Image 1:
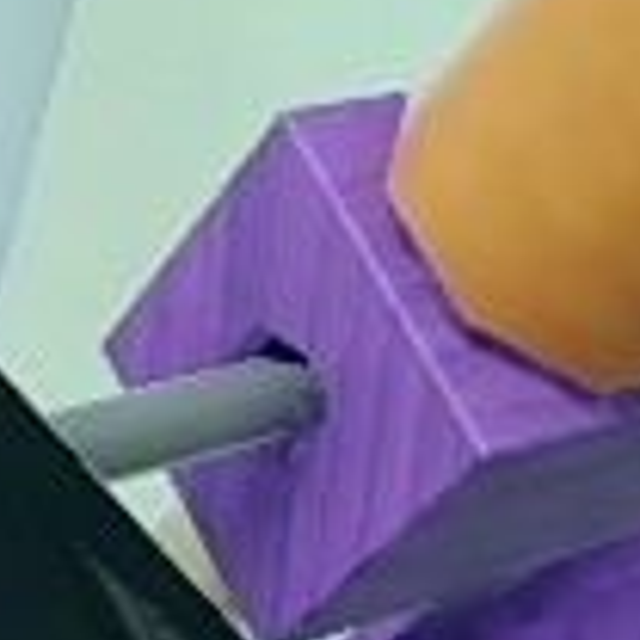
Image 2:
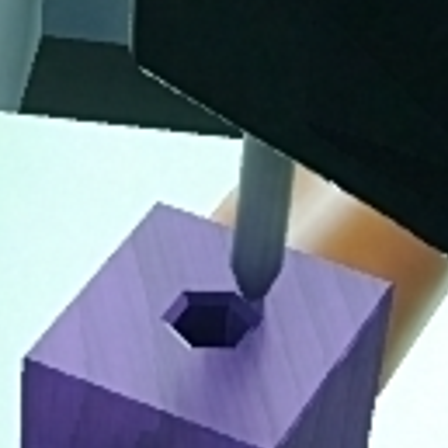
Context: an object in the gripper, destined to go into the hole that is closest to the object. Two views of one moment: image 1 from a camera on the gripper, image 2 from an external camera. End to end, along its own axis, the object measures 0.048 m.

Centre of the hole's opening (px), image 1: (269, 396)
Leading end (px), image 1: (313, 386)
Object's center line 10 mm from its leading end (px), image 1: (167, 425)
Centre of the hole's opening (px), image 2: (211, 319)
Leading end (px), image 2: (253, 294)
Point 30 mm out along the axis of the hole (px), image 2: (242, 3)
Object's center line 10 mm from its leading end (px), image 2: (264, 197)
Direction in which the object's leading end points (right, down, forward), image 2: [-0.01, 0.75, 0.66]
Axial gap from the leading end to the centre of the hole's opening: 0.5 mm
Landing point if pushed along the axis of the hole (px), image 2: (252, 298)
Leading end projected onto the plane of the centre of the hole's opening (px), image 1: (319, 384)
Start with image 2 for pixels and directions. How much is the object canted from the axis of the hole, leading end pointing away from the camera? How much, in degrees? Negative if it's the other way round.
0
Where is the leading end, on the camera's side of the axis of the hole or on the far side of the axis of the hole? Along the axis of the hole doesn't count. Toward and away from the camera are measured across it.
Far side
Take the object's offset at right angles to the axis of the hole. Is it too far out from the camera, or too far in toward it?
Too far out from the camera, 3.1 mm.
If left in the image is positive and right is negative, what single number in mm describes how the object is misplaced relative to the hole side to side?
-3.1 mm
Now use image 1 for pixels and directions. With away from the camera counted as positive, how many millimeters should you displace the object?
4.4 mm
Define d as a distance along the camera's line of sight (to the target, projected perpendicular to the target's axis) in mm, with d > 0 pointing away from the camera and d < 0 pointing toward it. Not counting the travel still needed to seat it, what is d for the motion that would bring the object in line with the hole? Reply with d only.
4.4
